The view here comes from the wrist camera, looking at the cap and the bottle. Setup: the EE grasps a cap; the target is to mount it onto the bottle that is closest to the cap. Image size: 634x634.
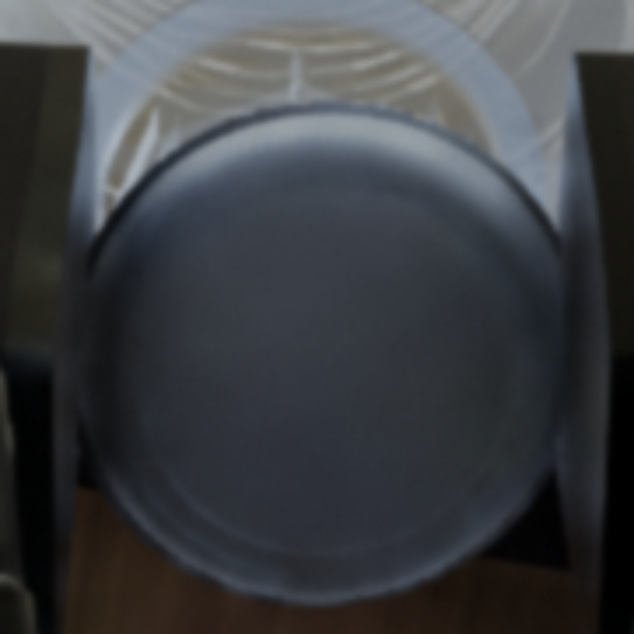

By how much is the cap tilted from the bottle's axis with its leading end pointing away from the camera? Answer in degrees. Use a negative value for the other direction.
17
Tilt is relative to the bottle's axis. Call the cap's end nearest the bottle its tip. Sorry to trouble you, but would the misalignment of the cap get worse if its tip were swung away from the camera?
Yes
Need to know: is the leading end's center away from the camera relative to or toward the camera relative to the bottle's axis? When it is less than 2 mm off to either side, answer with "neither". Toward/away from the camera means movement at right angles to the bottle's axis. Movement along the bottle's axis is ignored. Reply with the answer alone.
neither
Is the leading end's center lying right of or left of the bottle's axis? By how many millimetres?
right, 1.5 mm
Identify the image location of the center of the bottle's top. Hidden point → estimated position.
(298, 273)
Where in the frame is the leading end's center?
(327, 346)
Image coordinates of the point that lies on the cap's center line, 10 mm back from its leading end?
(330, 361)
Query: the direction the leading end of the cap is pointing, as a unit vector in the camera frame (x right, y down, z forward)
[-0.06, 0.01, 1.00]
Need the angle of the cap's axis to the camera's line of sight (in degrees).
5°
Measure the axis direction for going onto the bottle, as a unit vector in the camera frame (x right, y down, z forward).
[-0.07, -0.29, 0.96]
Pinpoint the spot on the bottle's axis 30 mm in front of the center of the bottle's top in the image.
(306, 474)
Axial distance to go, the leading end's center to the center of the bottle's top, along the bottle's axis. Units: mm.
11.8 mm
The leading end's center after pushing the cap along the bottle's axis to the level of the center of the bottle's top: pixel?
(322, 275)
